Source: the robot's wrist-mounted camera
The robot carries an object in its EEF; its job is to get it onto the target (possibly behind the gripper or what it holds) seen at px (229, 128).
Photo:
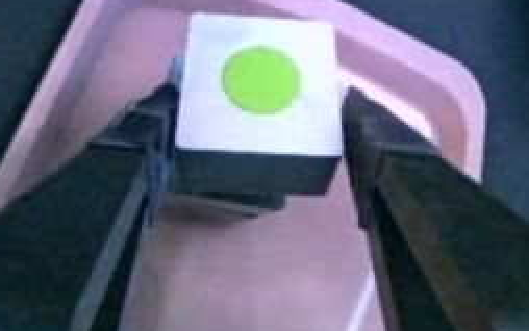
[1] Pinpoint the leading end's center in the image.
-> [254, 124]
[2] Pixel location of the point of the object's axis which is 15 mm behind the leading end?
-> [259, 93]
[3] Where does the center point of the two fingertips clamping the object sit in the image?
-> [257, 96]
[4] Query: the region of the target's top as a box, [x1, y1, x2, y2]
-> [145, 50, 301, 212]
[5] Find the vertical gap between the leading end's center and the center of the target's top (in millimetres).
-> 11.7 mm
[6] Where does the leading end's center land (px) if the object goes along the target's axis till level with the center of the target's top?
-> [243, 132]
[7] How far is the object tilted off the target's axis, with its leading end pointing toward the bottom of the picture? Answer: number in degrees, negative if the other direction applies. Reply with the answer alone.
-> +17.8
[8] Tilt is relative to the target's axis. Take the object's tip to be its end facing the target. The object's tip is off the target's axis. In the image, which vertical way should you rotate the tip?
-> Up
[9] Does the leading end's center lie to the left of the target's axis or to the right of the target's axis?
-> right
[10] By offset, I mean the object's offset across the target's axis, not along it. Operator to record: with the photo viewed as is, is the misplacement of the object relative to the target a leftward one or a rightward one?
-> Rightward
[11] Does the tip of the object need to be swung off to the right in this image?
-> No.
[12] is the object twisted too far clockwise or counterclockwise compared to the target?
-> counterclockwise
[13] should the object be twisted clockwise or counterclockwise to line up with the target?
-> clockwise
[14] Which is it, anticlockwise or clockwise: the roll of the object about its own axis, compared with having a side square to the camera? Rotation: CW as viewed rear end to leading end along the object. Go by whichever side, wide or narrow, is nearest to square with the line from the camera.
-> anticlockwise
